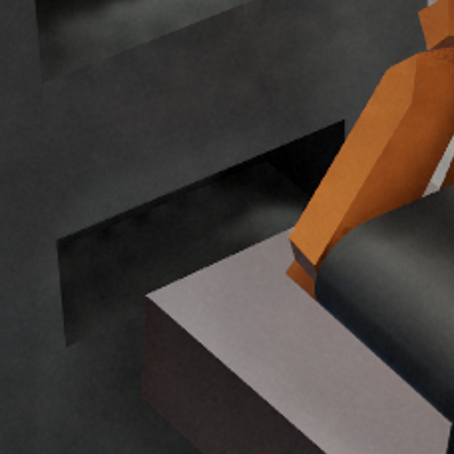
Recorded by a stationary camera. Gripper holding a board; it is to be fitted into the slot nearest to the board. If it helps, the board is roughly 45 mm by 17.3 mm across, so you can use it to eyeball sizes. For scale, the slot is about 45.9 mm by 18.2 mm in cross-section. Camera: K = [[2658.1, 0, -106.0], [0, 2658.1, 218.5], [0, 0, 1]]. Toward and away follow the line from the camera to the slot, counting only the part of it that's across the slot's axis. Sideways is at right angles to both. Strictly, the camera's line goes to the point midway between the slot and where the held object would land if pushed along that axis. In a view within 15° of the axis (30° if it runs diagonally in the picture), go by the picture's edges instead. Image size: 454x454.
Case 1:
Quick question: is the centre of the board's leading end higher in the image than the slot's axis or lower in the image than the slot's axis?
Higher
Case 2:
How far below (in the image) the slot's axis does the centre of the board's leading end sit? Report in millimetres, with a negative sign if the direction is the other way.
-1.5
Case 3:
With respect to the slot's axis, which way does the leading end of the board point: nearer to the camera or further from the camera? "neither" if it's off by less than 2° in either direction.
Nearer
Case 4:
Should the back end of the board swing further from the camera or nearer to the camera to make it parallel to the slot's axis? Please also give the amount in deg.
Nearer, 6°
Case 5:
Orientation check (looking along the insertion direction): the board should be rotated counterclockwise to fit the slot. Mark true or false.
True
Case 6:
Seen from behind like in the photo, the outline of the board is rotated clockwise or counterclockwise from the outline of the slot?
clockwise
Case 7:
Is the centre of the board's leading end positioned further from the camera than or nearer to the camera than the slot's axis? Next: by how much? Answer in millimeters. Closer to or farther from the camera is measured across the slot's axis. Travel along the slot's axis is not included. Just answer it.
Further, 1.0 mm
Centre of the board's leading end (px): [280, 282]
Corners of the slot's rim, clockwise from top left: [56, 240], [344, 119], [345, 225], [65, 347]
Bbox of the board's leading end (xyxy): [141, 170, 416, 396]
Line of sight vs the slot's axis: 47°
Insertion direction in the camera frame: [-0.47, -0.48, 0.74]
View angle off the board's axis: 56°
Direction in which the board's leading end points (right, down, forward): [-0.55, -0.52, 0.66]
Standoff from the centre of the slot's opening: 14.8 mm
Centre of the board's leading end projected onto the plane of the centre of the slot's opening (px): [217, 227]
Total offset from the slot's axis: 1.8 mm
